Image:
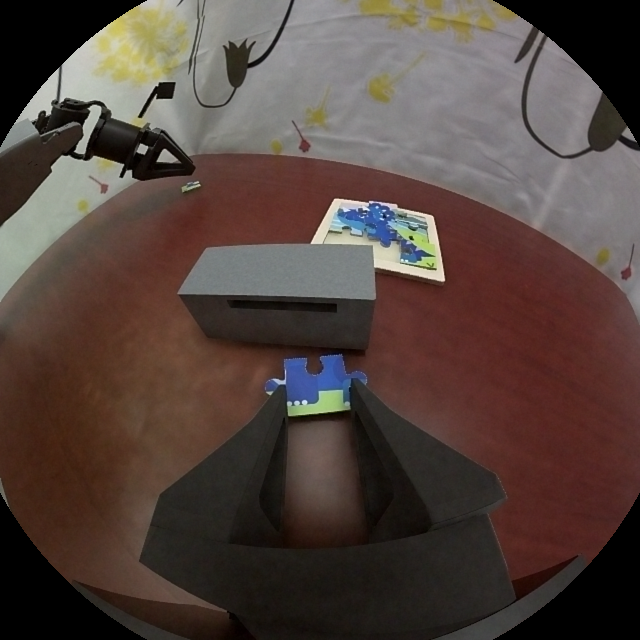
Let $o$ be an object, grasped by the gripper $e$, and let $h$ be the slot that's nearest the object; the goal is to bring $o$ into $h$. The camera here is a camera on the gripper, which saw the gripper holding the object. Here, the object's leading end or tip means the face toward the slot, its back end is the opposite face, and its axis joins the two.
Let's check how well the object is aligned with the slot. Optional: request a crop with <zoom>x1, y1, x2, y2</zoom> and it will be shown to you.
<zoom>220, 220, 470, 470</zoom>
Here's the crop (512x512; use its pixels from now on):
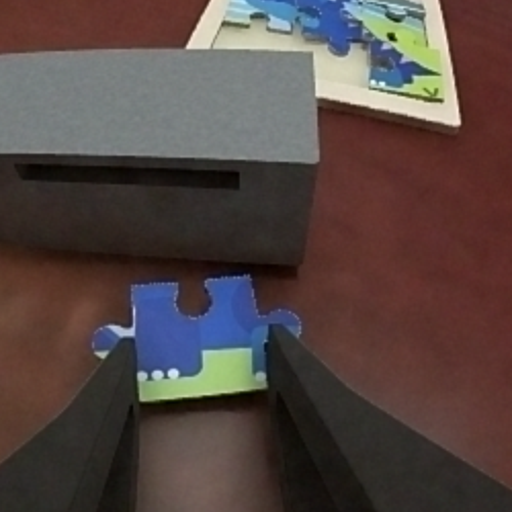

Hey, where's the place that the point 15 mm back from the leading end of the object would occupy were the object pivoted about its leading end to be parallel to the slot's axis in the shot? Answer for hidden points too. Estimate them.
(182, 338)

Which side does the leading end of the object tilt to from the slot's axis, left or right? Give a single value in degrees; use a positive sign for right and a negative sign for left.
-13.8

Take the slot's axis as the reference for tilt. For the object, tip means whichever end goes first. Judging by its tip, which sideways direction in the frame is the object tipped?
Left

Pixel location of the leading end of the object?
(190, 283)

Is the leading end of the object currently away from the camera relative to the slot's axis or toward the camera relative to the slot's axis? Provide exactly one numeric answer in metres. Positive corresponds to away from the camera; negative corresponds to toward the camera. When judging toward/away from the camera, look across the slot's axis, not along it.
0.0217

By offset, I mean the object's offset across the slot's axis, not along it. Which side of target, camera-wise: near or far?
Far.

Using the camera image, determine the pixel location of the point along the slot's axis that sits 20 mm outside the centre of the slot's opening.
(100, 250)

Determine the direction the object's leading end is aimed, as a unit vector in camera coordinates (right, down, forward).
[-0.13, -0.79, 0.60]

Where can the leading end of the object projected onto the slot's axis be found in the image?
(109, 216)

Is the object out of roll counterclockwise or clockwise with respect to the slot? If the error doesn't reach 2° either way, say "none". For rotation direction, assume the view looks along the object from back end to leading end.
clockwise

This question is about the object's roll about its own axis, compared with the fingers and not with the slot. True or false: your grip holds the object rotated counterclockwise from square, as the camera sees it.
False

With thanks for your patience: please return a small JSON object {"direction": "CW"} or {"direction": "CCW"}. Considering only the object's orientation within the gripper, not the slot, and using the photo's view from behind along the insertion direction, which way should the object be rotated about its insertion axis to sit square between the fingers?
{"direction": "CCW"}

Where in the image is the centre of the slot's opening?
(121, 175)
